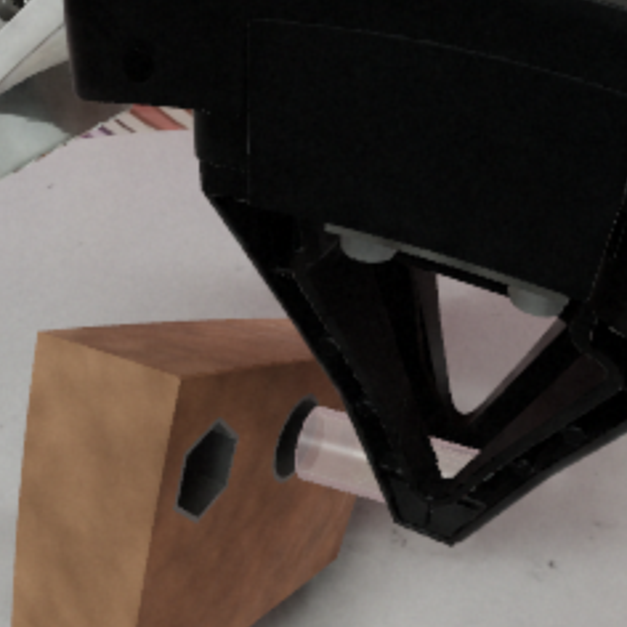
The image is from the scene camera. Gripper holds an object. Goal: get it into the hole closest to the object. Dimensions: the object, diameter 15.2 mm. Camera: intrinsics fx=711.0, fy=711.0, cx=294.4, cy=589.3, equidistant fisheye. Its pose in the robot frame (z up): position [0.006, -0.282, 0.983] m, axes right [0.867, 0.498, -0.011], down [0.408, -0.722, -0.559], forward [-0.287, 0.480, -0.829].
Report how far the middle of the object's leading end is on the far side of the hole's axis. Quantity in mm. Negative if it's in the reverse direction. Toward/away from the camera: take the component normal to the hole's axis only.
0.2

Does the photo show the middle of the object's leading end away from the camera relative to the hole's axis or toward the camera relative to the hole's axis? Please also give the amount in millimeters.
Away, 0.2 mm

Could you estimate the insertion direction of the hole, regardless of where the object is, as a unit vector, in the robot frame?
[-1.00, 0.00, 0.00]

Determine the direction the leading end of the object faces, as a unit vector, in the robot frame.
[-0.99, -0.08, -0.07]

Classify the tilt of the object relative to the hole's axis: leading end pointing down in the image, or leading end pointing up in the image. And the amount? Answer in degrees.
Down, 6 degrees

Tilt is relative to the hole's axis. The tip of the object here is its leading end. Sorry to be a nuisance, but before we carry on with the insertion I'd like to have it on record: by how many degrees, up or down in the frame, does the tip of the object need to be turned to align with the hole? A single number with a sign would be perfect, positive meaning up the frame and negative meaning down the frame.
+6°
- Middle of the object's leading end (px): (311, 442)
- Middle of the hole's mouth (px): (296, 438)
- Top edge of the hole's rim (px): (312, 399)
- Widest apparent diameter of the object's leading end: 75 px
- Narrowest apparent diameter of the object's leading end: 26 px
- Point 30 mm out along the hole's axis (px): (432, 493)
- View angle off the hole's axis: 69 degrees
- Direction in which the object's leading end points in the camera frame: [-0.90, -0.31, 0.31]
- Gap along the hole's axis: 3.1 mm
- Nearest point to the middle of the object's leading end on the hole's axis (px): (310, 443)
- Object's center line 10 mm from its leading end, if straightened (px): (355, 460)
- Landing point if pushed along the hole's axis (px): (297, 437)
